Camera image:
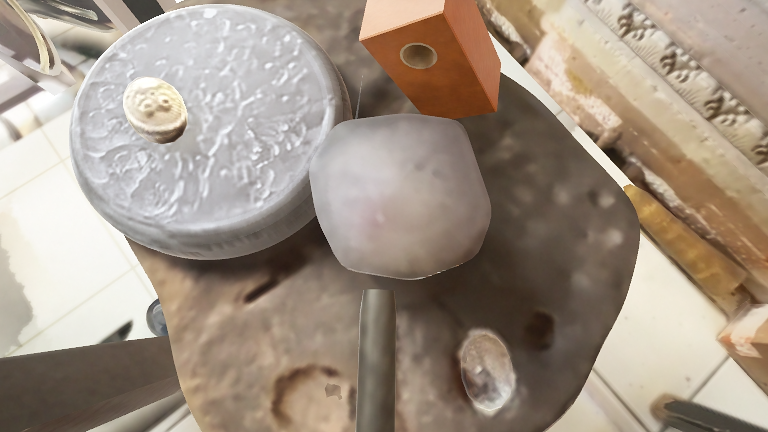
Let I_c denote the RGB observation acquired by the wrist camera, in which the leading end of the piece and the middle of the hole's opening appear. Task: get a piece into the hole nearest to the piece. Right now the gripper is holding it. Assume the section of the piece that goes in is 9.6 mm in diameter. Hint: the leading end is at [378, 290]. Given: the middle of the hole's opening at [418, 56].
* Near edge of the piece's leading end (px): [378, 289]
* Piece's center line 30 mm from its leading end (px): [375, 412]
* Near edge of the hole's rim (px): [420, 44]
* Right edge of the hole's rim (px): [434, 58]
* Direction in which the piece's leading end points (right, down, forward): [0.02, -0.97, 0.26]
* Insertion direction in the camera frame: [0.16, -0.95, 0.25]
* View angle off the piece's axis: 87°
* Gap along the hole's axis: 76.8 mm
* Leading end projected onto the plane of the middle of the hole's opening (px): [417, 52]
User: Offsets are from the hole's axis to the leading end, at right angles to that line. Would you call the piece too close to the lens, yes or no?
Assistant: Yes
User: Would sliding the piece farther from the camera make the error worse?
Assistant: No
